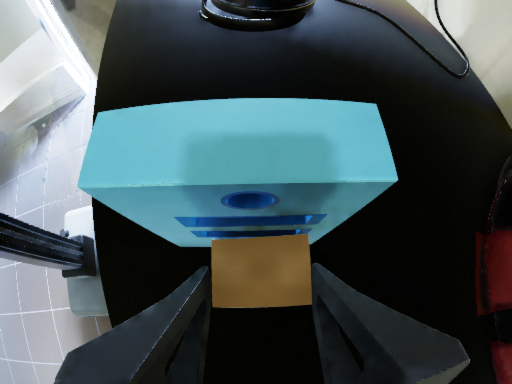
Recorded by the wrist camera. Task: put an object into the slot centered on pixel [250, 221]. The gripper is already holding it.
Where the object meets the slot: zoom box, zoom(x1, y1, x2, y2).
zoom(160, 154, 390, 384)
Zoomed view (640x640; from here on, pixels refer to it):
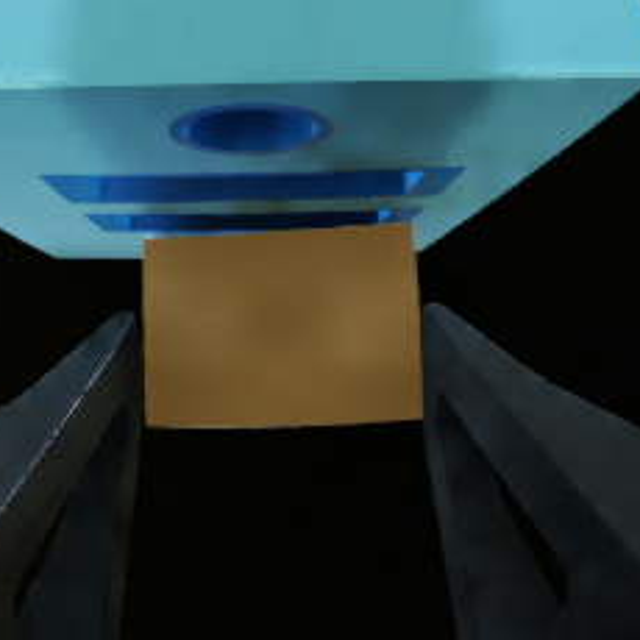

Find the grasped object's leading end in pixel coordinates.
(278, 236)

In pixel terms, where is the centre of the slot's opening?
(253, 188)

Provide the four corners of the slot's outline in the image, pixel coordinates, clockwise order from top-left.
(79, 177), (426, 170), (405, 194), (101, 201)

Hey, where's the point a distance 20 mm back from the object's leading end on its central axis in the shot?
(283, 345)

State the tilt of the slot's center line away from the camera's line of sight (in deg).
76

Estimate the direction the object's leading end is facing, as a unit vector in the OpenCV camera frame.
[-0.04, -0.94, 0.34]

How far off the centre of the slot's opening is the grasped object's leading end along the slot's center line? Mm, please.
3.9 mm

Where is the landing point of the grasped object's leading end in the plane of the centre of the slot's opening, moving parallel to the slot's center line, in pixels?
(278, 215)

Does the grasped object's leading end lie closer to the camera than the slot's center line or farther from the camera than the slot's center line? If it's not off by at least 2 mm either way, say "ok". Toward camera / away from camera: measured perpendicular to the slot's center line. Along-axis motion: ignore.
farther

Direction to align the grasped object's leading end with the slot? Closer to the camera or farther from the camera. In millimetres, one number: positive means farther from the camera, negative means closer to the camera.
-21.8

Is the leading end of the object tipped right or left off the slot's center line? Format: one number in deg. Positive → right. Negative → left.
-1

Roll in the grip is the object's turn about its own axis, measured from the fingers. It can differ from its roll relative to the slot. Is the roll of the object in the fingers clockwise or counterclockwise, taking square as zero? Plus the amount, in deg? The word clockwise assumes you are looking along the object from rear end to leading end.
8 degrees counterclockwise

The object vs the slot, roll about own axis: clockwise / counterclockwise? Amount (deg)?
9 degrees counterclockwise

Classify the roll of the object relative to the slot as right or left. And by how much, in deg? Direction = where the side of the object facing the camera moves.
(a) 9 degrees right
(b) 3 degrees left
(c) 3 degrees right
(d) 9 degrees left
d

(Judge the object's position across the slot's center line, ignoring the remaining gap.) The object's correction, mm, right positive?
-4.1 mm

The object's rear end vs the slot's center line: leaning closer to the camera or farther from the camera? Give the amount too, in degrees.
1 degree farther
